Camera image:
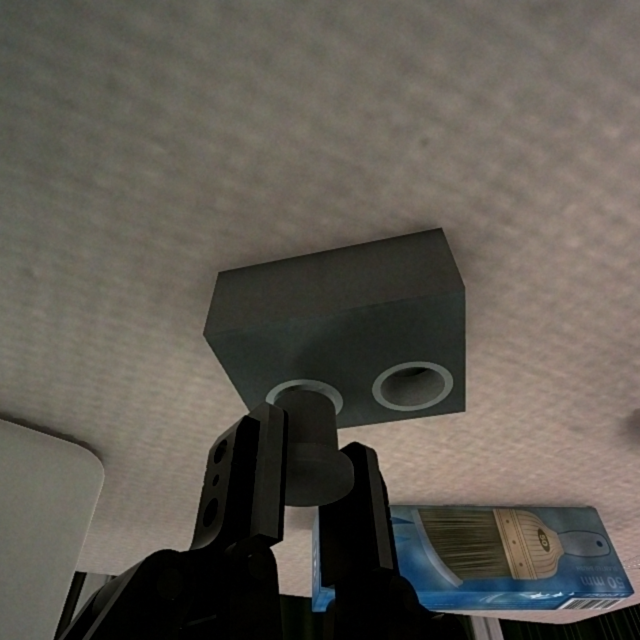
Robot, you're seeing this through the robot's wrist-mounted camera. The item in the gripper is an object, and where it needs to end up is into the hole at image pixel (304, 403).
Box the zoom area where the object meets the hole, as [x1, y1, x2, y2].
[180, 260, 430, 510]
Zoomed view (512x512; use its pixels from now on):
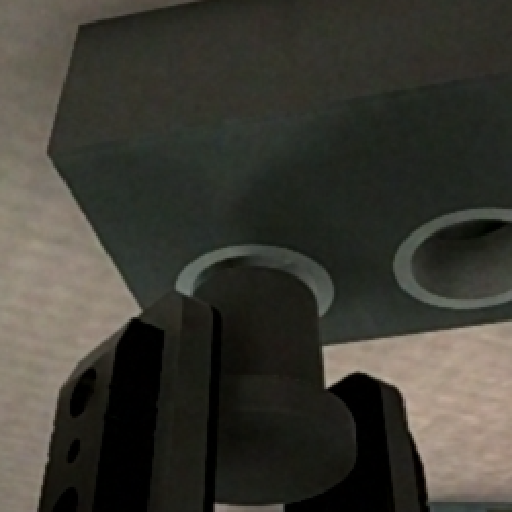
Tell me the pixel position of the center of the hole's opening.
(254, 294)
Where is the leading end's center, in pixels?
(253, 301)
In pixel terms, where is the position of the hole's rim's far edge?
(253, 329)
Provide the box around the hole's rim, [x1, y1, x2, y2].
[190, 254, 317, 329]
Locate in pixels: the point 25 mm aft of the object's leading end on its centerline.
(251, 446)
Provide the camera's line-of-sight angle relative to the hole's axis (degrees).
54.8°
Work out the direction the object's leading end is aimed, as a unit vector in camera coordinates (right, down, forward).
[-0.01, -0.69, 0.72]
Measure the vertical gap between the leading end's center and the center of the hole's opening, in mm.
12.4 mm
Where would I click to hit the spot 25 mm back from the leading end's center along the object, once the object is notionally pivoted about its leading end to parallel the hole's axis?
(250, 446)
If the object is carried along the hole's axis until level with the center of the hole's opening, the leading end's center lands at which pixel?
(254, 241)
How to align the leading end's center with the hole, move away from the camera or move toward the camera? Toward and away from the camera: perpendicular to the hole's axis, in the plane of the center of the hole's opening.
away
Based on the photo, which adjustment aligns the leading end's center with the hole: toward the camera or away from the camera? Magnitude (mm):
away, 15.5 mm
